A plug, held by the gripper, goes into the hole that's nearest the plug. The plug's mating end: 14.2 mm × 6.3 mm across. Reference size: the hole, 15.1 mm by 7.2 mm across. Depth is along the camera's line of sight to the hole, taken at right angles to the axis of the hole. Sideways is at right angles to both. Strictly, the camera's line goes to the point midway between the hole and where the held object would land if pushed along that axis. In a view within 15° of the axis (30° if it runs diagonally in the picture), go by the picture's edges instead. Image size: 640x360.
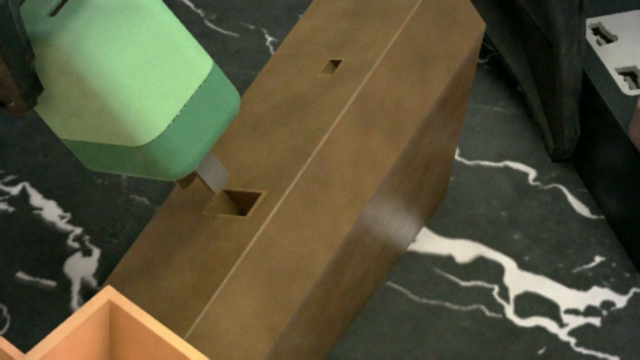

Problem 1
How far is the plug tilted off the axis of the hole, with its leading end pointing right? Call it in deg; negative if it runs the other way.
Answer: -1

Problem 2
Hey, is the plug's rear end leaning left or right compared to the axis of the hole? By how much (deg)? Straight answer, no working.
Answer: right, 1 degree

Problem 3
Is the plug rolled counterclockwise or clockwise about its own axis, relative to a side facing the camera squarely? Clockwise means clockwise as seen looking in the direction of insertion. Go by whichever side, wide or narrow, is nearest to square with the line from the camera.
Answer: counterclockwise

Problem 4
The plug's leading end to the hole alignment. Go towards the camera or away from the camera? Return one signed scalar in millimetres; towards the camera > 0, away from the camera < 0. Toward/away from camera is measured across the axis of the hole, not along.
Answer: 4.0

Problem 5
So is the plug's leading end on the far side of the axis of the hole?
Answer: yes

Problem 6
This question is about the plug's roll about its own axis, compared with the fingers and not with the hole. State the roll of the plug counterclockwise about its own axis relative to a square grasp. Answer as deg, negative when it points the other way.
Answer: -2

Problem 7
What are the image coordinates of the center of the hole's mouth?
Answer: (233, 202)

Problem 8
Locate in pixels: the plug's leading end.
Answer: (207, 184)

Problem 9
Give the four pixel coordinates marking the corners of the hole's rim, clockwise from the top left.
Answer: (222, 189), (262, 192), (245, 216), (206, 212)

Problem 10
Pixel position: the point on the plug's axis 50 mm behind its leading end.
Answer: (76, 32)

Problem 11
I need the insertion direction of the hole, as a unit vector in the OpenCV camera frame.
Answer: [0.54, 0.66, 0.52]

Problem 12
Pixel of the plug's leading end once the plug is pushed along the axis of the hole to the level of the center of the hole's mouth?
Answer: (222, 201)

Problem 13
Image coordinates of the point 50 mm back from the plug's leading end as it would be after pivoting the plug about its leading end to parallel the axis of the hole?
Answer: (73, 33)

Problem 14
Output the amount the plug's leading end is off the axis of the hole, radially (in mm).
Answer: 4.4 mm
